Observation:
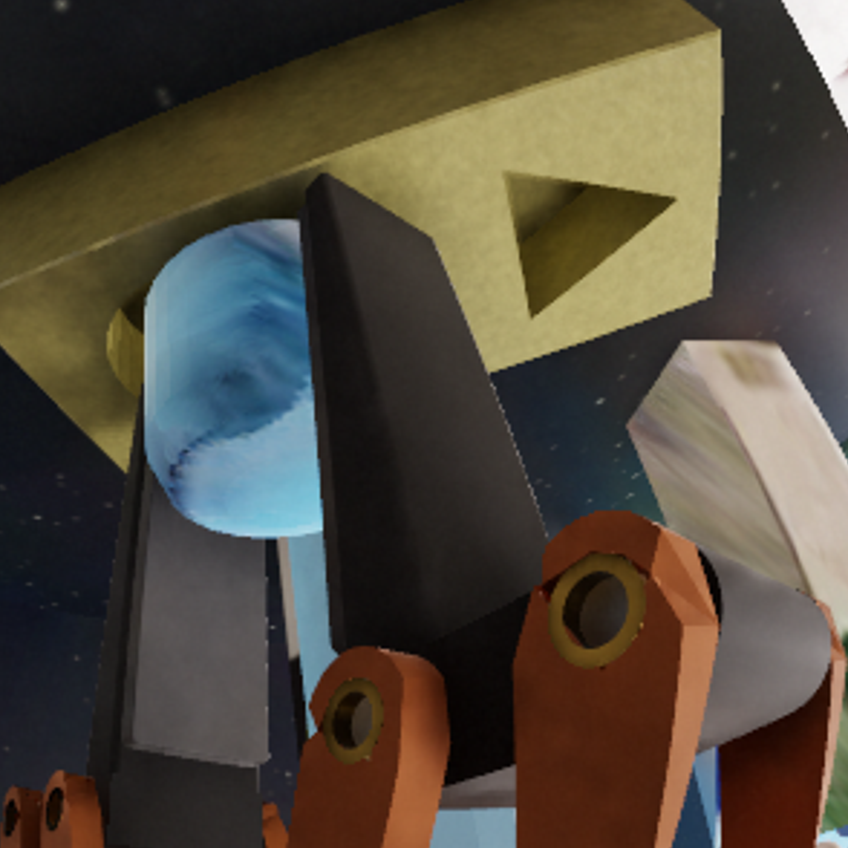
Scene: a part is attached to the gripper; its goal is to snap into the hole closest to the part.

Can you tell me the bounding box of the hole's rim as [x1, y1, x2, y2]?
[107, 260, 340, 421]
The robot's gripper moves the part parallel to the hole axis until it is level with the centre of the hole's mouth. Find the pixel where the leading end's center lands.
[265, 298]
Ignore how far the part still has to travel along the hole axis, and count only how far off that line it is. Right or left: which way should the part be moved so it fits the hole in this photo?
left
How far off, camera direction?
12 mm too close to the camera.
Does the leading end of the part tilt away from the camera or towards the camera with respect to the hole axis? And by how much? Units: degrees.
1° towards
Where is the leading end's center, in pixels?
[267, 316]
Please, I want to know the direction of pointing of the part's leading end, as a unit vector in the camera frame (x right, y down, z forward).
[-0.10, -0.72, 0.68]
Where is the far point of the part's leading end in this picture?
[271, 391]
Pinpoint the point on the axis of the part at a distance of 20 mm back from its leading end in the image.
[282, 418]
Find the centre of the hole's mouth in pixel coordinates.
[224, 350]
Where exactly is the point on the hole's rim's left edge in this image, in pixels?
[108, 359]
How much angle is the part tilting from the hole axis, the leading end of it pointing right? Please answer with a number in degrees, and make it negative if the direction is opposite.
-1
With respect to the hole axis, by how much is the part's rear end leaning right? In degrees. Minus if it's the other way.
1
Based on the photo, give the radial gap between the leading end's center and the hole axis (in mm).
14
